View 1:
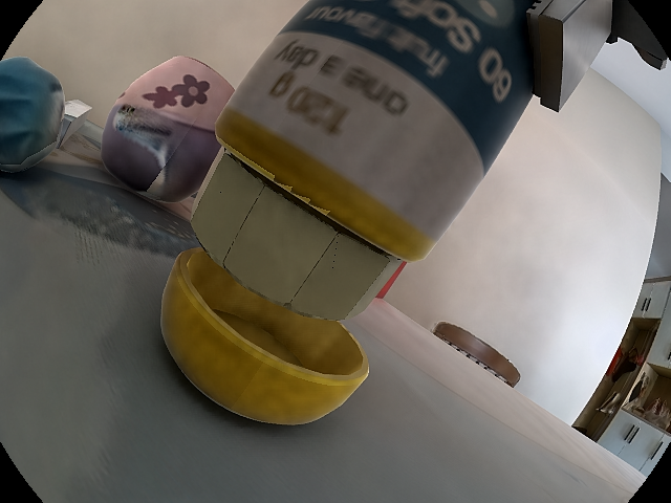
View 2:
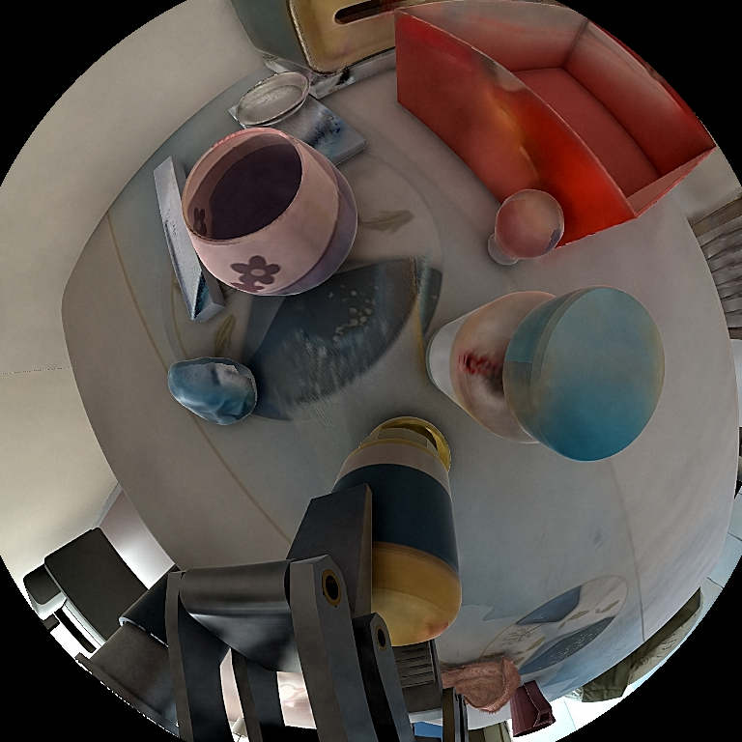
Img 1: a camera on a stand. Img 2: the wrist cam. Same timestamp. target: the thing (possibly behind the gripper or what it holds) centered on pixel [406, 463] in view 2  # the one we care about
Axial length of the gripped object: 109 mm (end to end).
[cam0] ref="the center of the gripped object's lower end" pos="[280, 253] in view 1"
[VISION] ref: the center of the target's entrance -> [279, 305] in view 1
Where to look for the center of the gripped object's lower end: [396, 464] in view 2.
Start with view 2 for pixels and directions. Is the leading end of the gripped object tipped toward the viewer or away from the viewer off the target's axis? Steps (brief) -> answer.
Leading end at [396, 464]
50 mm back along its center line: [388, 519]
If it were straight, that would be at [398, 504]
The difference has a component of 16.1 px away from the viewer
At about 1.71 px/mm, that's 16.1 / 1.71 = 9.4 mm
Its tail end leans asin(9.4 / 50) = 11° that way, so its leading end points toward the viewer
So: Toward
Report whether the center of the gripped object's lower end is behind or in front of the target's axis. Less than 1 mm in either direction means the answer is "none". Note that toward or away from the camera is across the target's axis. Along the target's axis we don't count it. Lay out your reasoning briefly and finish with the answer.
View 2: leading end at [396, 464], target at [406, 463]
View 1: leading end at [280, 253], target at [279, 305]
Let g be the gap along the axis, d the offset away from view 2's camera, and s the offset to the right in view 2
s ≈ -6.1 mm
In view 2 it looks 0.1 mm out along the axis: 0.38 g + 0.92 d + 0.04 s = 0.1
In view 1 it looks 12.1 mm out along the axis: 0.95 g - 0.26 d + 0.17 s = 12.1
Solving: g = 12.5 mm, d = -4.8 mm
So: In front
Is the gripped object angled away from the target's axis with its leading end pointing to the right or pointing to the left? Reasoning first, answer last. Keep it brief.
Leading end at [396, 464]
50 mm back along its center line: [388, 519]
If it were straight, that would be at [398, 504]
The difference has a component of 10.9 px to the left
At about 2.11 px/mm, that's 10.9 / 2.11 = 5.2 mm
Its tail end leans asin(5.2 / 50) = 6° that way, so its leading end points to the right
So: Right
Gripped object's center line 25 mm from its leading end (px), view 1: [330, 175]
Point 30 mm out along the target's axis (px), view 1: [338, 215]
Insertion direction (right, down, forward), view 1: [-0.55, 0.84, 0.04]
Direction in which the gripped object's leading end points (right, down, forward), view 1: [-0.56, 0.79, 0.25]
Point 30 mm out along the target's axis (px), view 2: [408, 482]
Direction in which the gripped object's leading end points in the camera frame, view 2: [0.15, -0.26, 0.95]
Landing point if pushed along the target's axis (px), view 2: [396, 457]
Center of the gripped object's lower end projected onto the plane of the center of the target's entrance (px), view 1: [257, 290]
